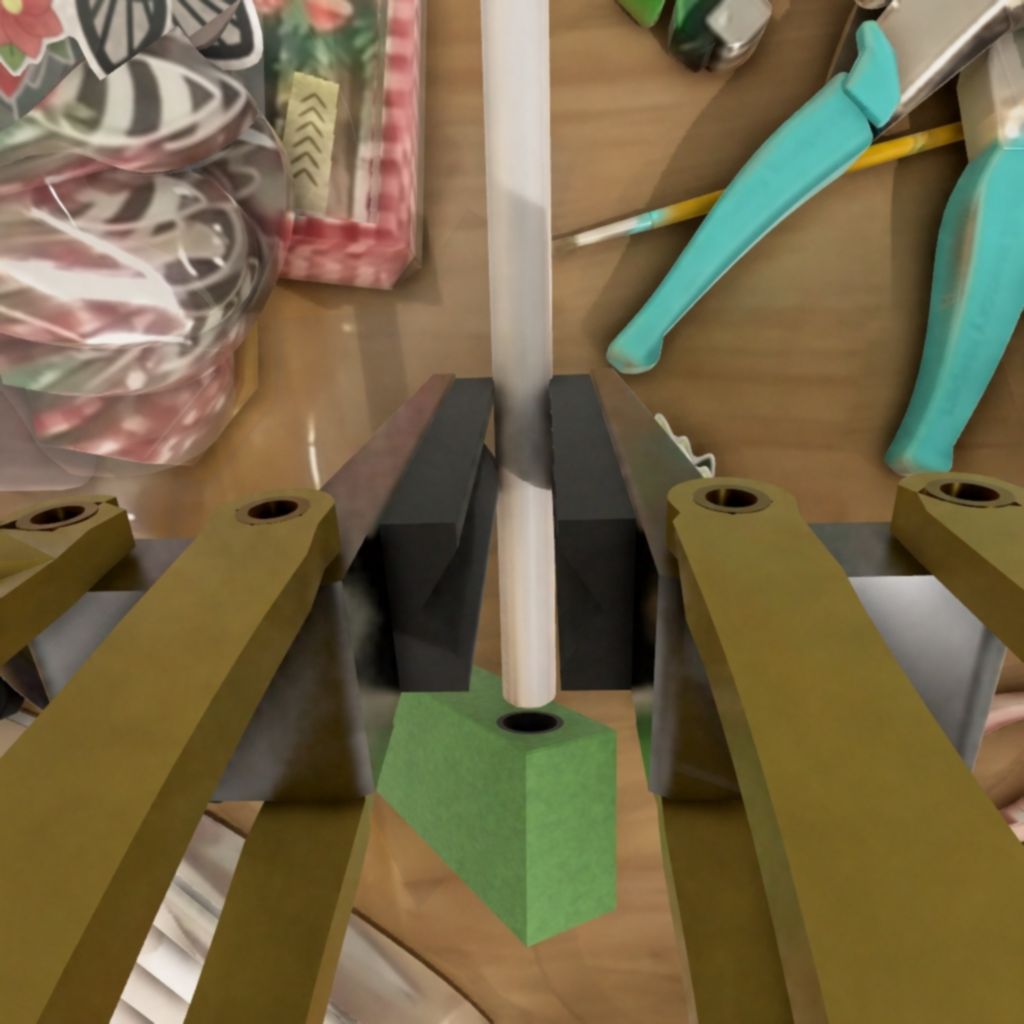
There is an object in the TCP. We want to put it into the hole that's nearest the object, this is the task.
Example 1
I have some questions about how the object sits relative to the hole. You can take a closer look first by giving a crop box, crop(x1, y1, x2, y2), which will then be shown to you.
crop(330, 470, 680, 820)
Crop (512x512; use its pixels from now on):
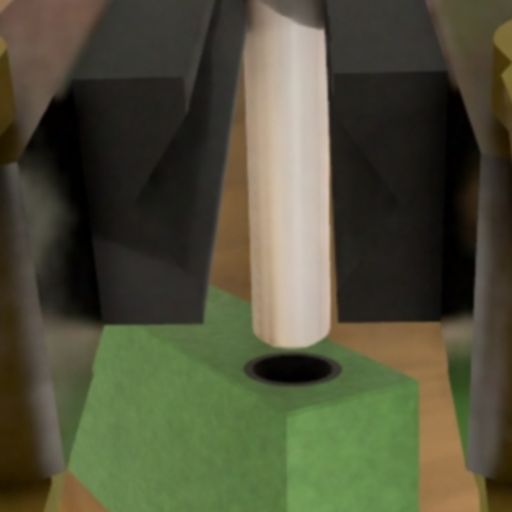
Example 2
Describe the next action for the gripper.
Swing the object's rear end 12° away from the camera, pivoting on its leading end. Shift the object 0.4 cm away from the camera. Then slide it straight in.
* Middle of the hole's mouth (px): [292, 368]
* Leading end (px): [291, 330]
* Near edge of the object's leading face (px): [291, 351]
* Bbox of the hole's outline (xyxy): [252, 355, 332, 382]
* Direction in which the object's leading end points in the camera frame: [0.03, 0.97, 0.26]
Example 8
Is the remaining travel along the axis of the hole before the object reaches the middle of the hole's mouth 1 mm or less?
No
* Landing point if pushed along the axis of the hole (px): [291, 377]
